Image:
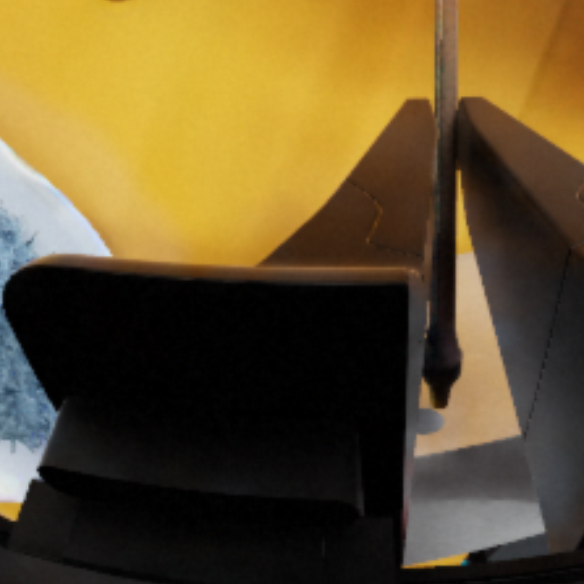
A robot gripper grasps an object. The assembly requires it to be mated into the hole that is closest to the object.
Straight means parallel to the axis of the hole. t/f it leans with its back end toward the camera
true

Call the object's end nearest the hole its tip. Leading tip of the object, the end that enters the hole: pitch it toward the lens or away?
Toward the lens

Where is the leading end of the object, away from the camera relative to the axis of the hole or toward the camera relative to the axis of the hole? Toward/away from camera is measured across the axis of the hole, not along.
Away

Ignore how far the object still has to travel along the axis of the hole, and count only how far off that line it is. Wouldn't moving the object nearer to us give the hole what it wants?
Yes
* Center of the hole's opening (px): (422, 421)
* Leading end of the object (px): (439, 403)
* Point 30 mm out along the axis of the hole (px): (426, 310)
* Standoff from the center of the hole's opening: 0.29 cm
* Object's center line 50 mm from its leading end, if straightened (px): (448, 200)
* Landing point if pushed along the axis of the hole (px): (438, 412)
